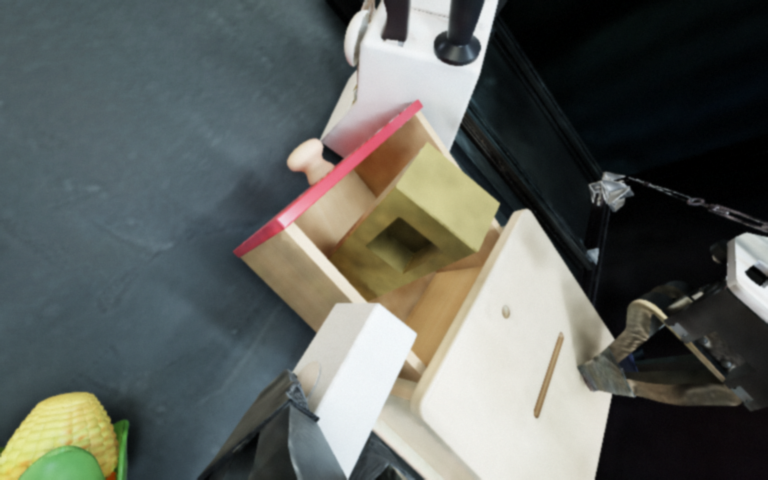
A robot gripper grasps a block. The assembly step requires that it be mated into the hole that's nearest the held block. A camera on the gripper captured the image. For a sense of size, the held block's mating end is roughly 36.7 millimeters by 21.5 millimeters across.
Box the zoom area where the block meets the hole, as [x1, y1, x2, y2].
[230, 160, 550, 480]
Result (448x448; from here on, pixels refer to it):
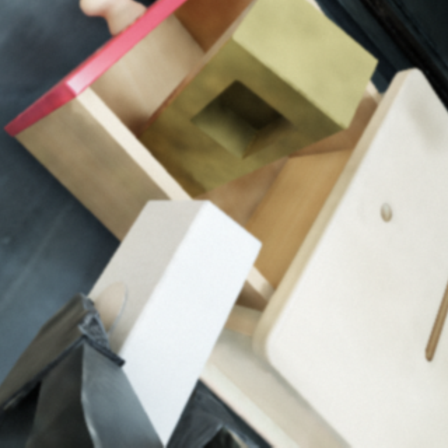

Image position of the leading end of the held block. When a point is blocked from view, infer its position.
(201, 219)

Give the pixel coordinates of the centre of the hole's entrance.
(239, 124)

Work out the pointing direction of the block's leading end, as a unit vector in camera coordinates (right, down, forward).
[0.47, -0.76, 0.45]

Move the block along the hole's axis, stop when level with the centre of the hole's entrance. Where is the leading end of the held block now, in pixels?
(252, 132)

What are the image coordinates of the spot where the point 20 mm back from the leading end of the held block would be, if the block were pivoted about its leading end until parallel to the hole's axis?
(165, 281)

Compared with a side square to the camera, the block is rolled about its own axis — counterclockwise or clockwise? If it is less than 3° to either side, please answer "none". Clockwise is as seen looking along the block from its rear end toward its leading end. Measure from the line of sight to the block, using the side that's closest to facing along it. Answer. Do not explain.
Clockwise

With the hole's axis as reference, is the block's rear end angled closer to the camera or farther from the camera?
Farther

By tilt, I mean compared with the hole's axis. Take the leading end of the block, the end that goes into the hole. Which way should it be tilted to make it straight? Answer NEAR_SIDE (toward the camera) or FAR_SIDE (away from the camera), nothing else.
FAR_SIDE

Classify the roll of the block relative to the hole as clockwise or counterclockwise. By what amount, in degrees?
12° clockwise

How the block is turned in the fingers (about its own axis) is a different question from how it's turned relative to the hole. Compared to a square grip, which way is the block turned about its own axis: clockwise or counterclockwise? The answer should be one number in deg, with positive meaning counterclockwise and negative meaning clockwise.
9
